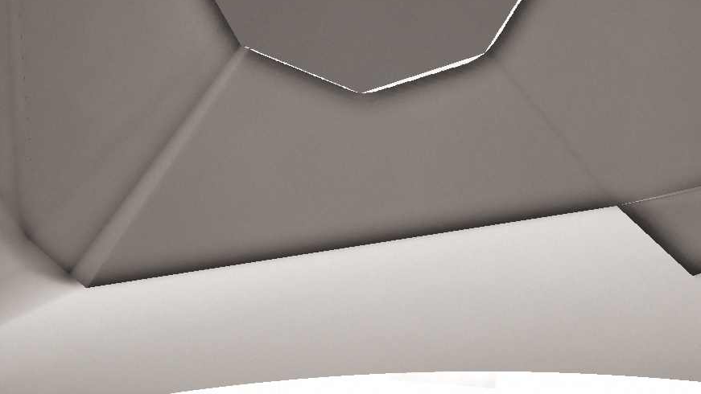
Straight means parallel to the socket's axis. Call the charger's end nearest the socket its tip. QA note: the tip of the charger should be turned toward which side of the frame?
Left
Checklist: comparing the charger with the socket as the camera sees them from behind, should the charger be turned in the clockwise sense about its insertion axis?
Yes
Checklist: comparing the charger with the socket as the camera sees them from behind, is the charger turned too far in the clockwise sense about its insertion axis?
No
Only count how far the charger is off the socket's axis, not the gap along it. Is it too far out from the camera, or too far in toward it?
Too far in toward the camera, 5.6 mm.
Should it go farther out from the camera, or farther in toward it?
Farther out from the camera, 5.6 mm.
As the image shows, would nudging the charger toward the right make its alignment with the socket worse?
No
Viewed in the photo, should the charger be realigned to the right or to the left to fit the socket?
Right
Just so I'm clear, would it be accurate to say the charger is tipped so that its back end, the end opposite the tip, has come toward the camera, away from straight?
No
